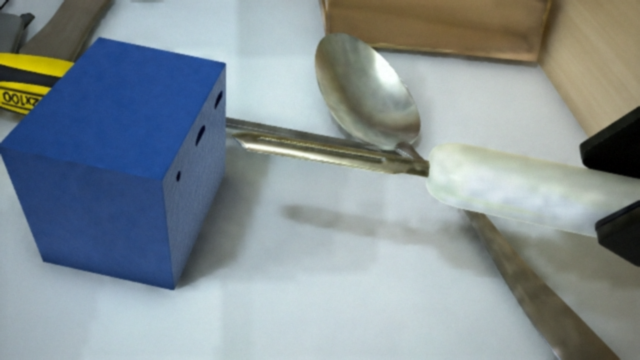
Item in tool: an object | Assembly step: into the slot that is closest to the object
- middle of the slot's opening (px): x=200, y=134
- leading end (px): x=231, y=134
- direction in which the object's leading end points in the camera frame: [-0.98, -0.20, 0.03]
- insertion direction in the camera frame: [-0.98, -0.20, 0.02]
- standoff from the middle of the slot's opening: 11.6 mm
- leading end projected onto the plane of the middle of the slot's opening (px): x=200, y=128
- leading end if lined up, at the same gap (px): x=231, y=140
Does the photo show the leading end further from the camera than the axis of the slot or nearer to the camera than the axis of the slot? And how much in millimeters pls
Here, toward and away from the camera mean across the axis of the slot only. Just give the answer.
nearer, 1.9 mm
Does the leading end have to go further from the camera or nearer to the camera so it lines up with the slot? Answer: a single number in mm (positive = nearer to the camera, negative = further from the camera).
-1.9
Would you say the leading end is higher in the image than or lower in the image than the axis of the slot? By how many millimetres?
higher, 2.1 mm
